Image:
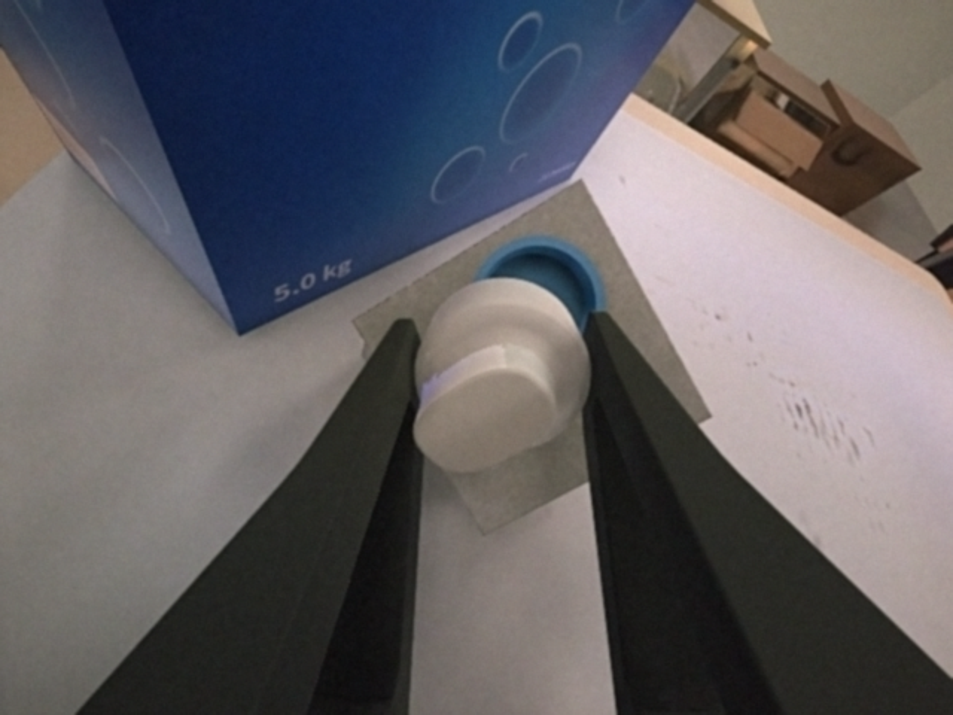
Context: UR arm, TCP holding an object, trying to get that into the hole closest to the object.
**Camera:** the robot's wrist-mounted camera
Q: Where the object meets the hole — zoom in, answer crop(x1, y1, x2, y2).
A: crop(340, 100, 660, 420)
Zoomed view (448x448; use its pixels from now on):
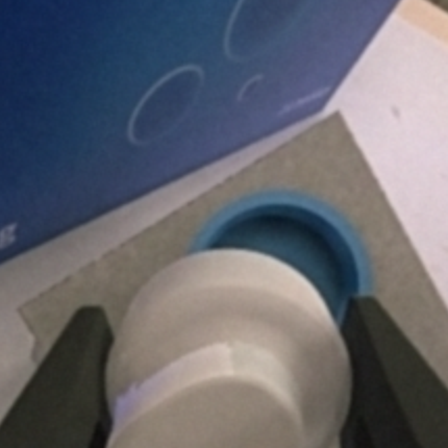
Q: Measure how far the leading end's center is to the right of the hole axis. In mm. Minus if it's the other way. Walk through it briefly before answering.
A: Leading end at [226, 353], hole at [275, 288]
Gap along the axis ≈ 32.9 mm
Pushed straight in, it lands at [224, 339]
Its miss has a component of 50.1 px to the left
Scale that way ≈ 4.59 px/mm
Offset = 50.1 / 4.59 = 10.9 mm
Final answer: -10.9
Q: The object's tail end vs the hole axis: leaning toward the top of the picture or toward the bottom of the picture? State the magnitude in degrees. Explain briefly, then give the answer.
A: Leading end at [226, 353]
20 mm back along its center line: [227, 424]
If it were straight, that would be at [227, 370]
The difference has a component of 56.7 px toward the bottom of the picture
At about 8.09 px/mm, that's 56.7 / 8.09 = 7.0 mm
Its tail end leans asin(7.0 / 20) = 20° that way, so its leading end points toward the top of the picture
Final answer: Down, 20°
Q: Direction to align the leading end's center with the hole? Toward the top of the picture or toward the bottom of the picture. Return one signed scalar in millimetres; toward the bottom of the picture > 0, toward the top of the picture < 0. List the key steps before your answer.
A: Leading end at [226, 353], hole at [275, 288]
Gap along the axis ≈ 32.9 mm
Pushed straight in, it lands at [224, 339]
Its miss has a component of 50.9 px toward the bottom of the picture
Scale that way ≈ 4.58 px/mm
Offset = 50.9 / 4.58 = 11.1 mm
Final answer: -11.1
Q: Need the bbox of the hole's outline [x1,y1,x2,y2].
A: [193, 203, 359, 369]
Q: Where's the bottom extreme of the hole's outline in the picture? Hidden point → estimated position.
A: [274, 370]
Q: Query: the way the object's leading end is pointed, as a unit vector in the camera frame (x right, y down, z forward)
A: [0.05, -0.45, 0.89]
